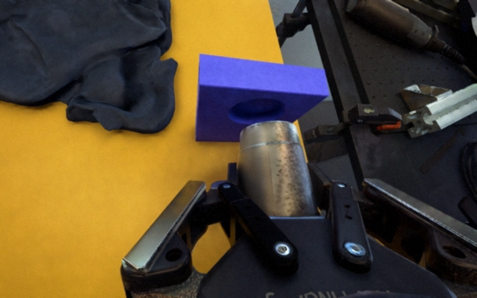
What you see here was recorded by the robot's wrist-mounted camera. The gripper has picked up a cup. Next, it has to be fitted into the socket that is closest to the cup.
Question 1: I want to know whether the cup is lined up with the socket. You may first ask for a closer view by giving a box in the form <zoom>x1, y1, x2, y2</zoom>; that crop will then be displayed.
<zoom>170, 80, 360, 270</zoom>
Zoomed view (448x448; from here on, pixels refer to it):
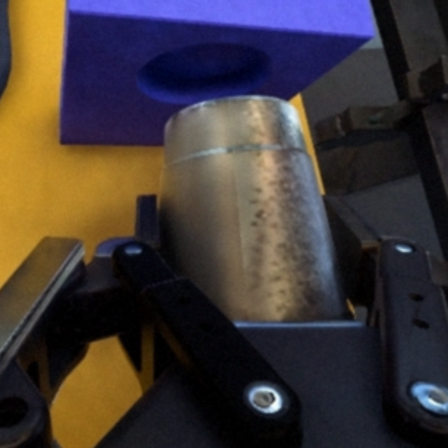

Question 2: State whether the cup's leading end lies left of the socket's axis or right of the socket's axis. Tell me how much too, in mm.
Right, 8.1 mm

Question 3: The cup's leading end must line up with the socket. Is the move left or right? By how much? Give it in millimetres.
Left, 8.1 mm

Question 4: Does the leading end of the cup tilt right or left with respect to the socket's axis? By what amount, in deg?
0 degrees
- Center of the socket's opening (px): [204, 78]
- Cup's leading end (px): [229, 119]
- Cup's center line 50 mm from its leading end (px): [242, 257]

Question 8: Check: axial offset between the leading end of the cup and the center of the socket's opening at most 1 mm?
No
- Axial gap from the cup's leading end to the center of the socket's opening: 16.5 mm
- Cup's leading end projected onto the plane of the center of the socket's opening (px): [225, 78]
